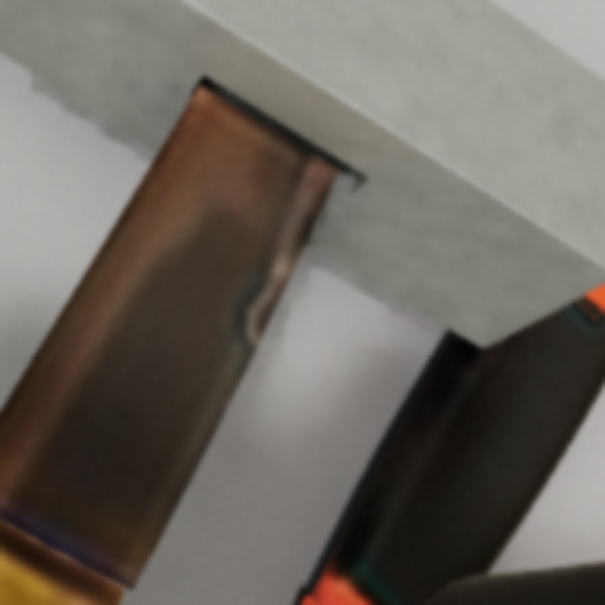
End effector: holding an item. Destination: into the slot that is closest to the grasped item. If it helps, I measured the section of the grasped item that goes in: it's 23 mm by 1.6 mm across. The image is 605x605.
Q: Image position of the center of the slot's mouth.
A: (278, 137)
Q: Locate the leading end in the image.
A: (268, 130)
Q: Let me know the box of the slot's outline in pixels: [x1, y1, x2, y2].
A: [187, 74, 369, 197]
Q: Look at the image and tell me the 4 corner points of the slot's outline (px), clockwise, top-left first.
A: (203, 74), (369, 178), (348, 197), (187, 97)
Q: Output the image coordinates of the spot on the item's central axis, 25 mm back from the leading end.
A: (190, 277)
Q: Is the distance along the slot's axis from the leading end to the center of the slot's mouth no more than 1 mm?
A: Yes
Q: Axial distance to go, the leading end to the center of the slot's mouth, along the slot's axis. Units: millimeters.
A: 1 mm
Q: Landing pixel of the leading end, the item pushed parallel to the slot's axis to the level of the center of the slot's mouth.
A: (270, 126)
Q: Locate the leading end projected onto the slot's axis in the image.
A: (276, 141)
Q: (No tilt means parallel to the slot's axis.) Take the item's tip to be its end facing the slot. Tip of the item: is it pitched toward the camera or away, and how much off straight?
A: Toward, 5°
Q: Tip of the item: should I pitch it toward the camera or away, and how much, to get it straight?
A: Away, 5°
